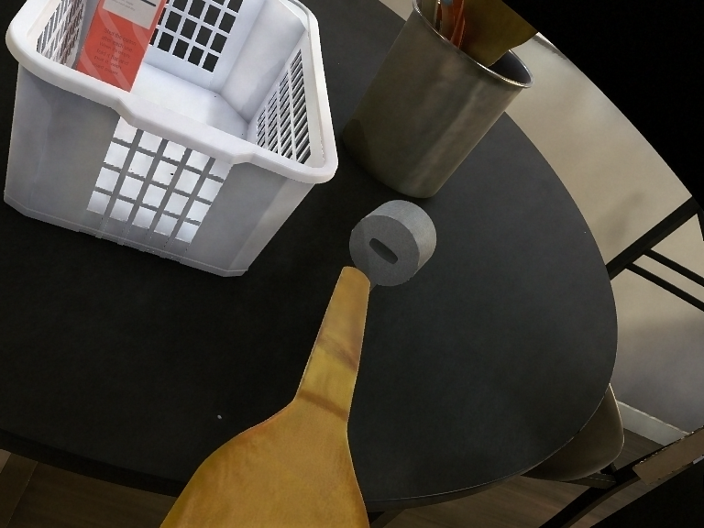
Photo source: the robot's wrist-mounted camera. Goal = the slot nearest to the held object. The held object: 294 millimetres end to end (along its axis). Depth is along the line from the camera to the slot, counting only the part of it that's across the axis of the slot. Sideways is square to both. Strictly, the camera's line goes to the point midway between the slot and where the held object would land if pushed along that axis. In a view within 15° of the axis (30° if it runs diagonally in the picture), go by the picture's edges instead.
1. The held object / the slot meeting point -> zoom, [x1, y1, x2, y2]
[260, 200, 440, 380]
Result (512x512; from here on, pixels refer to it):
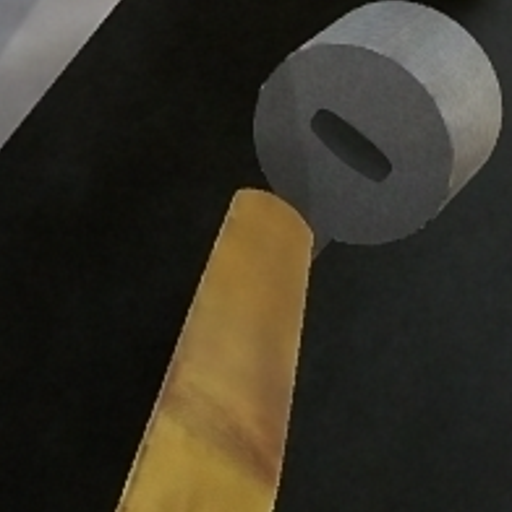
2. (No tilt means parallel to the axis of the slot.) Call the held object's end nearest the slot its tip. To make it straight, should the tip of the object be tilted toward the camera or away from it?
The tip should be tilted 19° toward the camera.
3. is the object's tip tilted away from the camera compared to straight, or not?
yes
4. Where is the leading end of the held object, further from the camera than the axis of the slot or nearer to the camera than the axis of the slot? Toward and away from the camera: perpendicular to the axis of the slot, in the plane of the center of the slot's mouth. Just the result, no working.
further
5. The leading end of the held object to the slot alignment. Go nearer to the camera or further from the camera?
nearer
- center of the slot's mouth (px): (350, 146)
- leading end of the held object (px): (275, 210)
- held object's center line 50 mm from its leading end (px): (250, 290)
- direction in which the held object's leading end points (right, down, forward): [0.10, -0.30, 0.95]
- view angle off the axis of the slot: 32°
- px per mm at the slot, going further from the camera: 3.6
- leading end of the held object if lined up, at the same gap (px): (289, 199)
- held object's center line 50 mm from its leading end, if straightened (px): (167, 304)
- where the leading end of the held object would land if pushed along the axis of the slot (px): (336, 156)
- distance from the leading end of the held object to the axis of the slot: 4.8 mm
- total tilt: 21°
